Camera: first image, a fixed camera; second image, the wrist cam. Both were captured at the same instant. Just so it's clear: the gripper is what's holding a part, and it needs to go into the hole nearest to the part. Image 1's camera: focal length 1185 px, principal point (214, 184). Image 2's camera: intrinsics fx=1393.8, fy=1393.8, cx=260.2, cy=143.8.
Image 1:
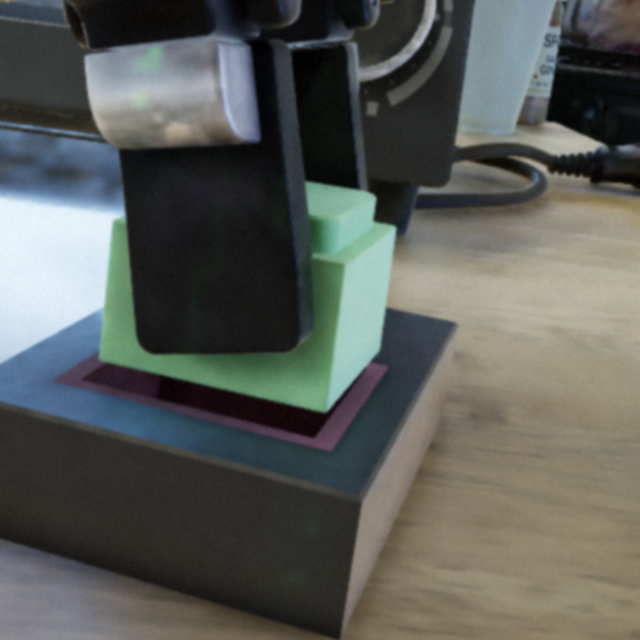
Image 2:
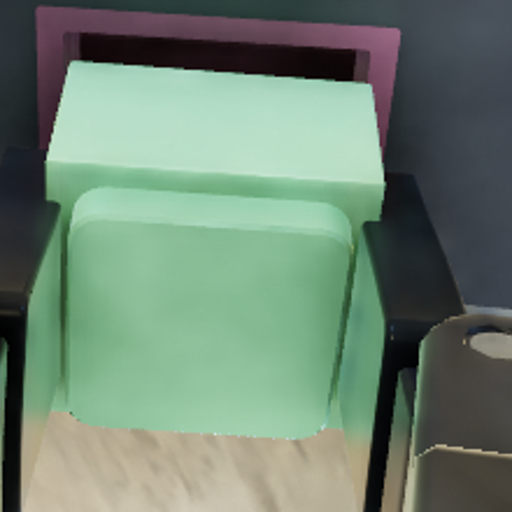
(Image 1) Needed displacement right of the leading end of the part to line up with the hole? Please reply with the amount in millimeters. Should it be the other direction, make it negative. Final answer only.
-1.7

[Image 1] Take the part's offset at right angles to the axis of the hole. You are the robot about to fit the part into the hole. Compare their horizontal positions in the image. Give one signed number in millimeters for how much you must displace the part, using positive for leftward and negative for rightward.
+1.7 mm
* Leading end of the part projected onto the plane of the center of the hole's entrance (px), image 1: (244, 375)
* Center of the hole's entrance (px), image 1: (232, 373)

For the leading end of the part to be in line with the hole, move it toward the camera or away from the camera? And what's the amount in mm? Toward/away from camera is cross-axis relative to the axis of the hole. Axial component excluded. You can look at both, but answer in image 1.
0.2 mm away

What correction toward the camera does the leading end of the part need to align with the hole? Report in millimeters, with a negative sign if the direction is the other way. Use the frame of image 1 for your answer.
-0.2
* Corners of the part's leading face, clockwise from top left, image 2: (69, 59), (372, 82), (337, 315), (65, 296)
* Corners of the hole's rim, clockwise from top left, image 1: (79, 379), (167, 322), (367, 367), (314, 438)

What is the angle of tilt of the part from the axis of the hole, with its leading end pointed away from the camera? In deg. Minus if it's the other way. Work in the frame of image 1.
-0.7
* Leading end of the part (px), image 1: (246, 355)
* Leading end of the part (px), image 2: (211, 194)

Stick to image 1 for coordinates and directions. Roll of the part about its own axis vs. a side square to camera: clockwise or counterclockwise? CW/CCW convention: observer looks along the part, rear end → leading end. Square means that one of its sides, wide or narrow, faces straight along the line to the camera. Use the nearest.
Clockwise
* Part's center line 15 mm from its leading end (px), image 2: (207, 279)
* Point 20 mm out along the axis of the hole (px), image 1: (251, 236)
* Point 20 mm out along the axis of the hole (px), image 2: (202, 280)
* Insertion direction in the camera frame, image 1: [-0.13, 0.98, 0.18]

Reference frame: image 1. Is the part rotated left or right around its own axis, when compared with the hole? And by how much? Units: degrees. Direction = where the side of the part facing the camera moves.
1.2° left
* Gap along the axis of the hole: 2.9 mm
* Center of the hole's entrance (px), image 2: (210, 167)
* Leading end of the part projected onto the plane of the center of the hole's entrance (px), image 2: (212, 180)
